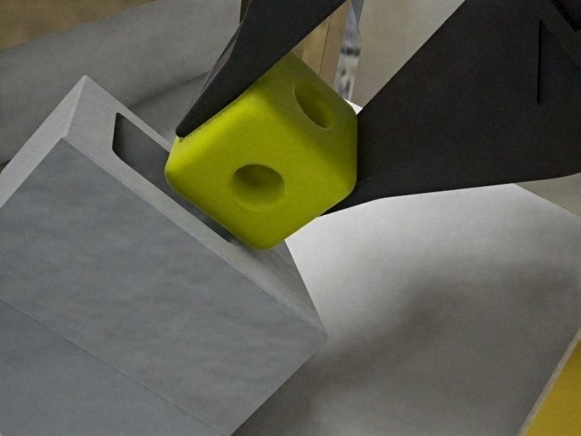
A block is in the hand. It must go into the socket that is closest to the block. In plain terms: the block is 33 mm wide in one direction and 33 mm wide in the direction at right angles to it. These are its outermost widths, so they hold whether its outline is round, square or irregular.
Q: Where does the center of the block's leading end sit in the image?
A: (221, 180)

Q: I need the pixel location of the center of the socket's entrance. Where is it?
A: (172, 175)

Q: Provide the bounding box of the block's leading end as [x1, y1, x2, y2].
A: [156, 106, 273, 259]

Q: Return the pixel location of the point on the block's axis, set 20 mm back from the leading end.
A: (275, 136)

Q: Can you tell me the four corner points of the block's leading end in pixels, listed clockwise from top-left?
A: (184, 106), (273, 178), (260, 259), (156, 182)

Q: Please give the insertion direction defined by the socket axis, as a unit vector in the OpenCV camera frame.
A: [-0.69, 0.71, 0.16]

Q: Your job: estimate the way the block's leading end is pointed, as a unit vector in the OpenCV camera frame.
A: [-0.70, 0.49, 0.52]

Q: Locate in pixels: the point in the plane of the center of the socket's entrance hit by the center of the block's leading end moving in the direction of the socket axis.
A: (205, 197)

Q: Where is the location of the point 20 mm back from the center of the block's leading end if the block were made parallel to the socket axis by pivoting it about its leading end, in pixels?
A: (275, 122)

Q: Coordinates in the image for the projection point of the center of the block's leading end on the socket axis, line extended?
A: (189, 157)

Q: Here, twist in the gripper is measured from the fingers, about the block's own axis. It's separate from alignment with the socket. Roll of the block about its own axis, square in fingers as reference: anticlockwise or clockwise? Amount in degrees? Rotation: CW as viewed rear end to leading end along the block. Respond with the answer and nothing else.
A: 1.5° anticlockwise

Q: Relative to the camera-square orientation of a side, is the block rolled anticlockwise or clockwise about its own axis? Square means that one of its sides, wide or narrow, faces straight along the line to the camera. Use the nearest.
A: Anticlockwise

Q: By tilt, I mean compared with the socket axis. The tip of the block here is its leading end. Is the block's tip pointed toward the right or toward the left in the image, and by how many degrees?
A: Toward the left, 6.0°

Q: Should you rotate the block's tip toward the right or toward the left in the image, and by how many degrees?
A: Toward the right, 6.0°

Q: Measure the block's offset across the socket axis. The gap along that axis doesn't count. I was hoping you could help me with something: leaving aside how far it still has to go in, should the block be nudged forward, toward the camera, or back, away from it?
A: forward

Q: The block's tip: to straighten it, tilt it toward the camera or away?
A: Toward, by 23.4°.
